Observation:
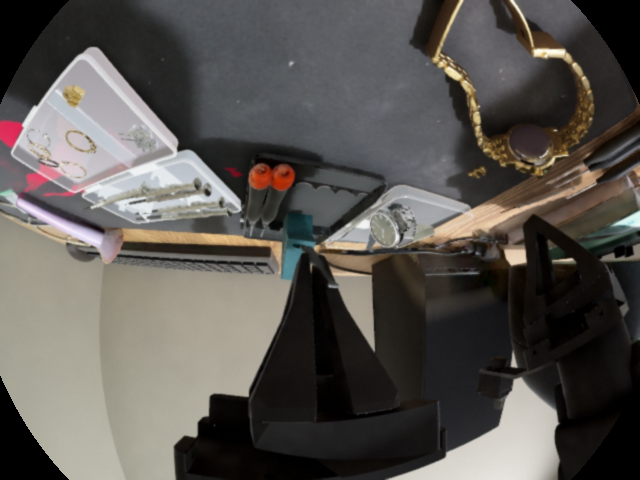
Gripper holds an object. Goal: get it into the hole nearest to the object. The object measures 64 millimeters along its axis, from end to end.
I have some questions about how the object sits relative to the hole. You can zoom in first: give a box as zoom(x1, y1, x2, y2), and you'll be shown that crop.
zoom(240, 200, 340, 300)
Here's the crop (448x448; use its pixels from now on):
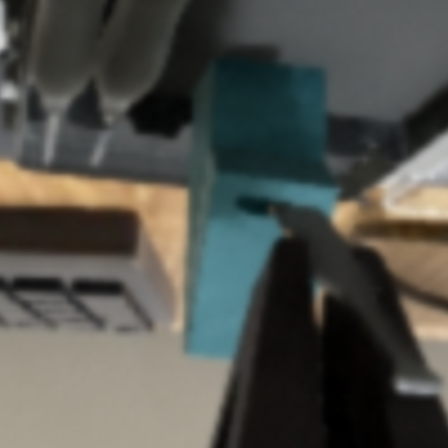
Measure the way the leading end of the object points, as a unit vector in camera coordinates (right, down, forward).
[-0.21, -0.19, 0.96]
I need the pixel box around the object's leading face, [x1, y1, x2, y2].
[269, 201, 320, 216]
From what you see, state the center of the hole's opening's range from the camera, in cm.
15.9 cm
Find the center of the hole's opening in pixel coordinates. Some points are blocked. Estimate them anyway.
[262, 207]
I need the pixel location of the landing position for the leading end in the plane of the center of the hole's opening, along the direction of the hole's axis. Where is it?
[282, 177]
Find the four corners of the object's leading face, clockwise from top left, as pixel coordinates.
[270, 201], [320, 208], [318, 216], [269, 210]
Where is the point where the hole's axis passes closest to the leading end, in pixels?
[272, 242]
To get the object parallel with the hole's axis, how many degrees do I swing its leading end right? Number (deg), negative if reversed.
4
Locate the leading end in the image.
[294, 209]
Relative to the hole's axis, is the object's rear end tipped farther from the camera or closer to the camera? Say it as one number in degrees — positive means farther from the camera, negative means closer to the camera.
-5
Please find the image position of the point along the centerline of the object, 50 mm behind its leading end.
[379, 330]
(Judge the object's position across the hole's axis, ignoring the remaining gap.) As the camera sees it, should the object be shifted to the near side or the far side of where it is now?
the far side
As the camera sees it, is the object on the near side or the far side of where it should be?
the near side
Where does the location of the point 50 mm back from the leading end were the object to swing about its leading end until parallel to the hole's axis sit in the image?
[361, 383]
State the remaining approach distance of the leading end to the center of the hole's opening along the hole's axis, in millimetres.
15 mm
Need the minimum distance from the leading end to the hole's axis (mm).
6 mm
